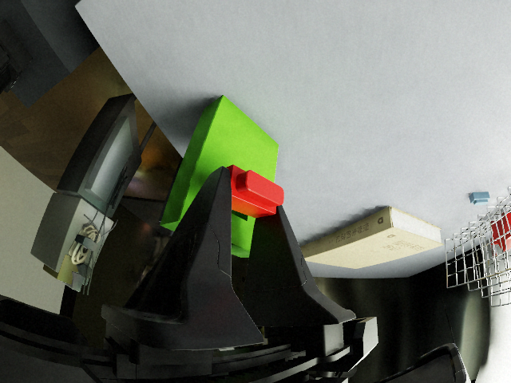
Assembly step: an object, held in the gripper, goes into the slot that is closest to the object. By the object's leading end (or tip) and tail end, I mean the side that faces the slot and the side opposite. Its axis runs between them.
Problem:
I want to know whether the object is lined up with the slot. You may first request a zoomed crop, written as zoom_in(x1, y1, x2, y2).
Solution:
zoom_in(110, 110, 280, 280)
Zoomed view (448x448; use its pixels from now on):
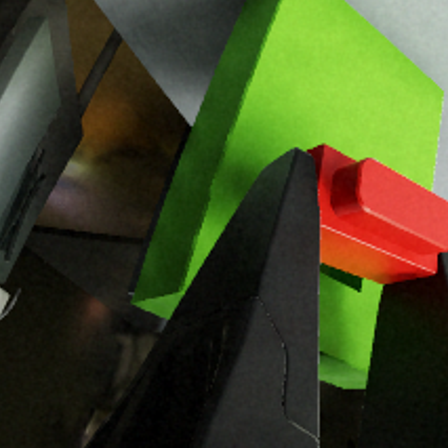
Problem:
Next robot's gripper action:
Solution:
Turn the object 7 deg clockwise, as seen from its tail end. Move the object 9 mm farther from the camera. Then guide it straight in.
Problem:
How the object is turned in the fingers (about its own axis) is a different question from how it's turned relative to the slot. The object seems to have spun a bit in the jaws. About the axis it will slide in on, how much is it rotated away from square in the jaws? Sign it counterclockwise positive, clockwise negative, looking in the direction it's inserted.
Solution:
3°
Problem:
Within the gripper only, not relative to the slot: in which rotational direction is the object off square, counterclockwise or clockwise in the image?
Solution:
Counterclockwise
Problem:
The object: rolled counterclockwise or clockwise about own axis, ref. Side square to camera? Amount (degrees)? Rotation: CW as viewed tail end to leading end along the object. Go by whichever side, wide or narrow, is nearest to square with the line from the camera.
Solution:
30 deg clockwise
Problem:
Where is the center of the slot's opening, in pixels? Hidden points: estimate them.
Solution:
(315, 232)
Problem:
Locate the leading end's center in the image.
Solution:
(329, 229)
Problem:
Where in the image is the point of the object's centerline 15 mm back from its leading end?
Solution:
(384, 214)
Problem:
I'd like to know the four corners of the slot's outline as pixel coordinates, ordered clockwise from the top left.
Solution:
(265, 165), (371, 232), (360, 293), (246, 232)
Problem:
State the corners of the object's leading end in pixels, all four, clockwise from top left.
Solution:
(270, 165), (387, 221), (381, 285), (257, 239)
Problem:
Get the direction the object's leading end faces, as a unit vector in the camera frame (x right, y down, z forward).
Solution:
[-0.73, 0.20, 0.65]
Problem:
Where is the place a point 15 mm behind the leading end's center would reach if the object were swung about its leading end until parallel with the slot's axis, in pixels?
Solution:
(385, 213)
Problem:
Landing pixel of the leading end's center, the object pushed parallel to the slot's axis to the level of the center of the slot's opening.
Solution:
(286, 241)
